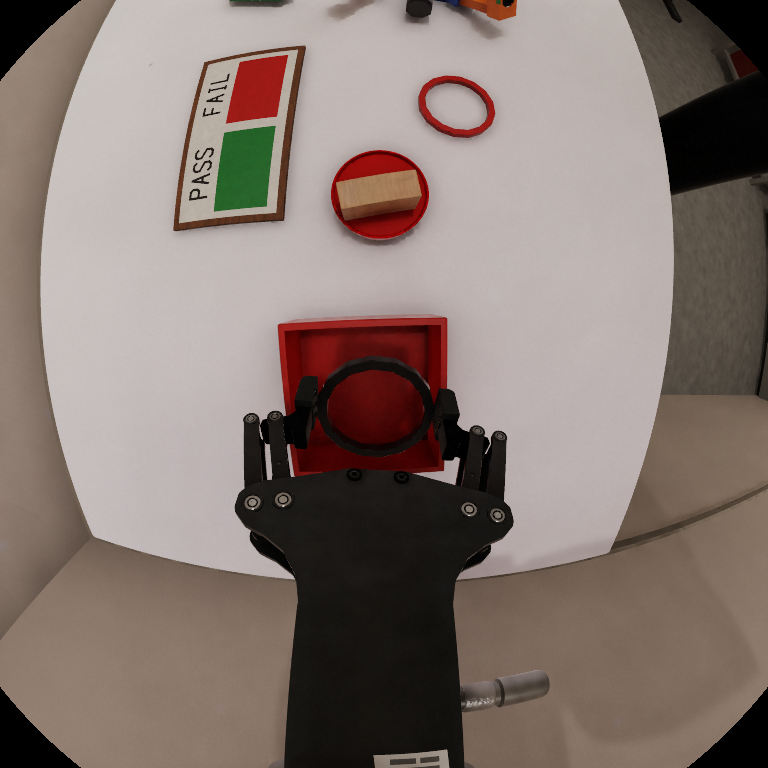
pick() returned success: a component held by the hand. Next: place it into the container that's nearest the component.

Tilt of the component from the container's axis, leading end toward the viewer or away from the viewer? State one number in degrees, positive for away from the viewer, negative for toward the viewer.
-16

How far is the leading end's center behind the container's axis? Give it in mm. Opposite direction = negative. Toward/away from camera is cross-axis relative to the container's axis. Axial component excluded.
-4

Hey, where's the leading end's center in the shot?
(375, 407)

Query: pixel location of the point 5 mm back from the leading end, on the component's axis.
(375, 413)

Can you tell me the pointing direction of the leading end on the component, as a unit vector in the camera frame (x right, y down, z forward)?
[-0.01, -0.50, 0.87]

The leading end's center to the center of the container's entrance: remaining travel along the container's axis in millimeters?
20 mm
